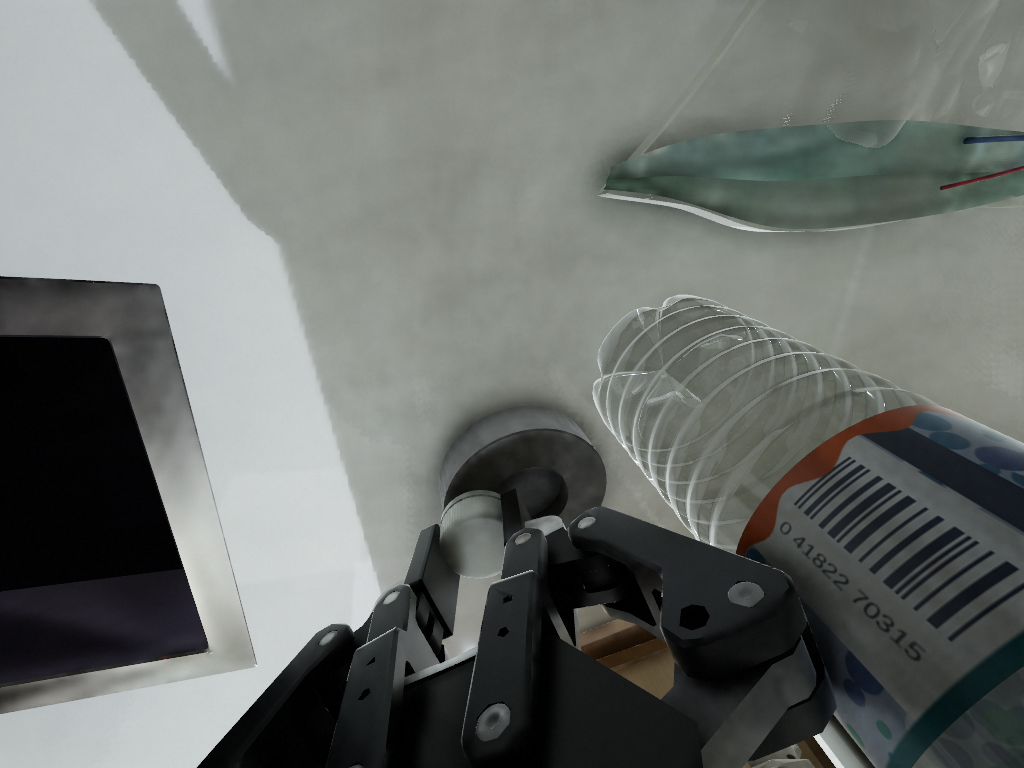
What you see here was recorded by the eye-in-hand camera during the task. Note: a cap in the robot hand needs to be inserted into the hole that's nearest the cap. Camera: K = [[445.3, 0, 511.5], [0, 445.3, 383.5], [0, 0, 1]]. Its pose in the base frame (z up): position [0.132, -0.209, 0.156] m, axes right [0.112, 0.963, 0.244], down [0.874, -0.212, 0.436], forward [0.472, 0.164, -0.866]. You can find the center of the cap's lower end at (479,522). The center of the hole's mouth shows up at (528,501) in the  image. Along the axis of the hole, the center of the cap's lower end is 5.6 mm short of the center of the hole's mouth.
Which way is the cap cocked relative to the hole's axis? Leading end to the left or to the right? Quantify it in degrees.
right, 7°

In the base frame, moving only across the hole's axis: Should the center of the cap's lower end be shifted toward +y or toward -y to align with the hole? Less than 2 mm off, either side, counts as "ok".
+y

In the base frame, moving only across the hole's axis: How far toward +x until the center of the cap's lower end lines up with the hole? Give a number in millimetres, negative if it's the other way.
+1.4

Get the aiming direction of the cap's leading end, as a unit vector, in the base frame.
[0.13, 0.13, -0.98]

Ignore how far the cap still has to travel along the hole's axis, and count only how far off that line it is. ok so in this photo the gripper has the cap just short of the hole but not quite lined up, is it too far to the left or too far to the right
too far to the left

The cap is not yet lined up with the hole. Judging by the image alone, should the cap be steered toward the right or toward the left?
Toward the right

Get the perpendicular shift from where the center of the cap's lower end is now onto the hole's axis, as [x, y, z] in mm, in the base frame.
[1.4, 21.9, 0.0]

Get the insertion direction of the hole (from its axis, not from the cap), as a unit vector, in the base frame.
[0.00, 0.00, -1.00]

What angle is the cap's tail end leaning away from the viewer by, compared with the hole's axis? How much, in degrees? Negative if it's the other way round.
-9

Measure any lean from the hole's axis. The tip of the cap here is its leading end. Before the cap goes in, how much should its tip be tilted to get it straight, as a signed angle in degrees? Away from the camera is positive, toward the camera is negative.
-9°
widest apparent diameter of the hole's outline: 84 px
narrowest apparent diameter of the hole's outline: 62 px
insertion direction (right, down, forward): [-0.24, -0.44, 0.87]
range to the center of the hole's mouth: 19.2 cm
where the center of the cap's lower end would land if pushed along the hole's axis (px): (476,513)
